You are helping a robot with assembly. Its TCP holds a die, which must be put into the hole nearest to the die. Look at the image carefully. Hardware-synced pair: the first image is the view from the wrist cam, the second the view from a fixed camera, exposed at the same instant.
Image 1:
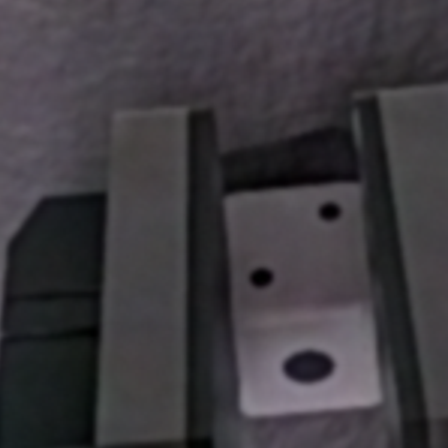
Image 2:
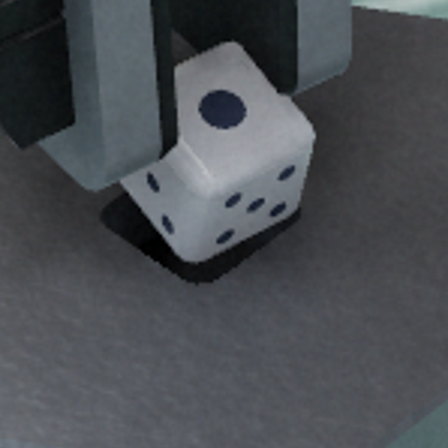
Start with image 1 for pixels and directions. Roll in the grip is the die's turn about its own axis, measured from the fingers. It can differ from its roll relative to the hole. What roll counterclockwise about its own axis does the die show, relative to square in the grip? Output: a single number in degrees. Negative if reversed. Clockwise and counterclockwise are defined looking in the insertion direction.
1
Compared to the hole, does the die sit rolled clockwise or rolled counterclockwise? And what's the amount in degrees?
10° clockwise
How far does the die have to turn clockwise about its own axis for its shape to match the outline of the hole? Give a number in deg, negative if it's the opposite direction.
-10
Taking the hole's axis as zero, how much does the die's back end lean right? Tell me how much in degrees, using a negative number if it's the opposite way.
0
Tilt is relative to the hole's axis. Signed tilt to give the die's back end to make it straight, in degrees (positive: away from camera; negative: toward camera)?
-15°
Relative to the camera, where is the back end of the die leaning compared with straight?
Away from the camera
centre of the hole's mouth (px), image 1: [291, 213]
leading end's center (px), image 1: [297, 232]
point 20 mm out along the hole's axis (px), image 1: [304, 392]
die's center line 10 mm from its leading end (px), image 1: [307, 349]
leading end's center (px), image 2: [204, 193]
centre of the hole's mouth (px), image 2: [200, 213]
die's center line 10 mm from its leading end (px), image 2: [220, 120]
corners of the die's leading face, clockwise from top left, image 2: [103, 171], [222, 112], [305, 215], [186, 277]
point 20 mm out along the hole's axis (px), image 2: [192, 22]
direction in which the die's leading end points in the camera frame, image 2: [-0.10, 0.58, 0.81]
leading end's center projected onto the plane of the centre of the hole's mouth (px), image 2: [205, 213]
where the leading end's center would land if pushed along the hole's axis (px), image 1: [296, 214]
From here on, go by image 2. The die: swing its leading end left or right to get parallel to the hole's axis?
right
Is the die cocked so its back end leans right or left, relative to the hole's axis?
right
